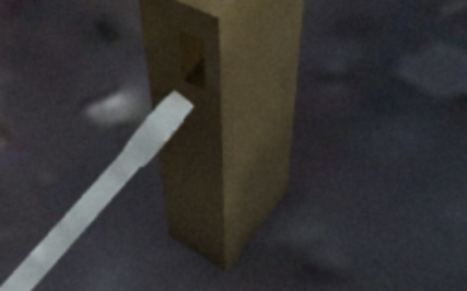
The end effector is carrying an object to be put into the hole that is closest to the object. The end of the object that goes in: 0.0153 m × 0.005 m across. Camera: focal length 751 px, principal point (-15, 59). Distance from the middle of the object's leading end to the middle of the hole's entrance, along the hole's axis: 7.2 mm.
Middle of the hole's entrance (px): (192, 61)
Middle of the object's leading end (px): (179, 105)
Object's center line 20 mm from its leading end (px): (119, 172)
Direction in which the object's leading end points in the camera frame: [0.68, -0.63, 0.37]
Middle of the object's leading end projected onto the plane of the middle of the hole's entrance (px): (199, 83)
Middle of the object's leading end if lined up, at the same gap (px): (172, 84)
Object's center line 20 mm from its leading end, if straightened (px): (119, 173)
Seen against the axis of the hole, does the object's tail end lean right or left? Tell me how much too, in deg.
0°
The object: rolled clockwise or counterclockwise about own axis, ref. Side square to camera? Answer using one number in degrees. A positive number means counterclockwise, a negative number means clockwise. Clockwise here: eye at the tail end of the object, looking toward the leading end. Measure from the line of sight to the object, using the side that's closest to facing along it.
4
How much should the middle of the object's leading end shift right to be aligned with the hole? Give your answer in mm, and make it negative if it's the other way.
-4
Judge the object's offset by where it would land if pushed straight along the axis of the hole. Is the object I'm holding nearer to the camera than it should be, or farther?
It's farther than it should be.
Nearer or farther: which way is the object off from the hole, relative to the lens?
Farther
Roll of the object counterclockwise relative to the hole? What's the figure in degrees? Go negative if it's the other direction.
-23
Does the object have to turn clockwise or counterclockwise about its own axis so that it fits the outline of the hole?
Counterclockwise
